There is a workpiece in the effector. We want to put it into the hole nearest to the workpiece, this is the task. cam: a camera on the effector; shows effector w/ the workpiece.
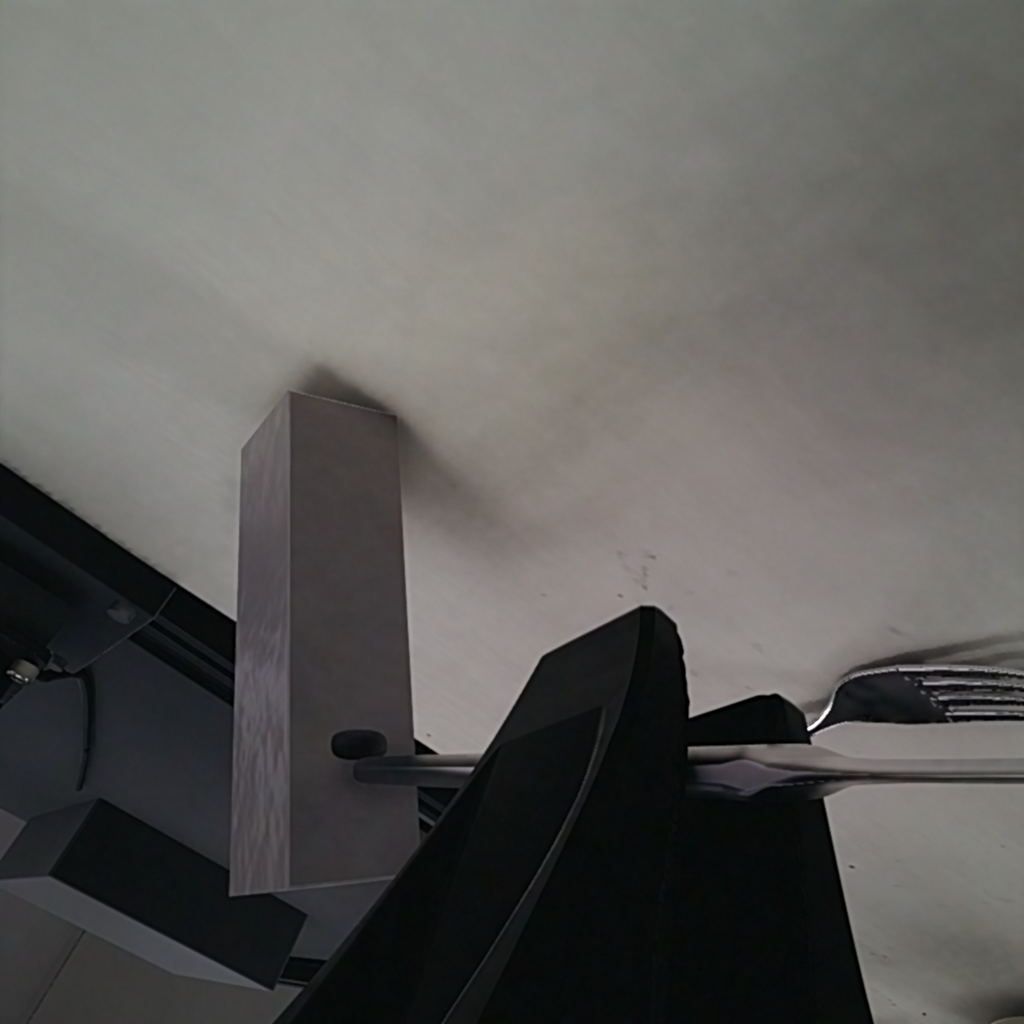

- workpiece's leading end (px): (373, 769)
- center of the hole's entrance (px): (359, 744)
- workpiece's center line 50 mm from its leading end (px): (486, 768)
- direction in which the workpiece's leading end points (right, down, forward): [-0.47, 0.26, 0.84]
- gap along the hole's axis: 4.0 mm
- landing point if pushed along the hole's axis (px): (364, 773)
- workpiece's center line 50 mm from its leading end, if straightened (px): (520, 721)
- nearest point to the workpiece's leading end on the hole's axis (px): (368, 741)
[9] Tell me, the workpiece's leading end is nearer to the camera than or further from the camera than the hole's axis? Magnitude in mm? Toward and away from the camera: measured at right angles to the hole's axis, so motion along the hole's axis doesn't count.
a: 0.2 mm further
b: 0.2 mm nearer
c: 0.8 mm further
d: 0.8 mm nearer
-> d
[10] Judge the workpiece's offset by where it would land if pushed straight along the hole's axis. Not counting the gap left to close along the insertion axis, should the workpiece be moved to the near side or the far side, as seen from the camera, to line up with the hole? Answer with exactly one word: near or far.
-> far
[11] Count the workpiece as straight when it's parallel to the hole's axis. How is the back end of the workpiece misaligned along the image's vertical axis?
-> Tilted down
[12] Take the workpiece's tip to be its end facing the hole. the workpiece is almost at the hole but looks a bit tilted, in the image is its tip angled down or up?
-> its tip is angled up.
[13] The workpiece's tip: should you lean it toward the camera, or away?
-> toward
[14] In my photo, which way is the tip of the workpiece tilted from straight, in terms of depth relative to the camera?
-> Away from the camera
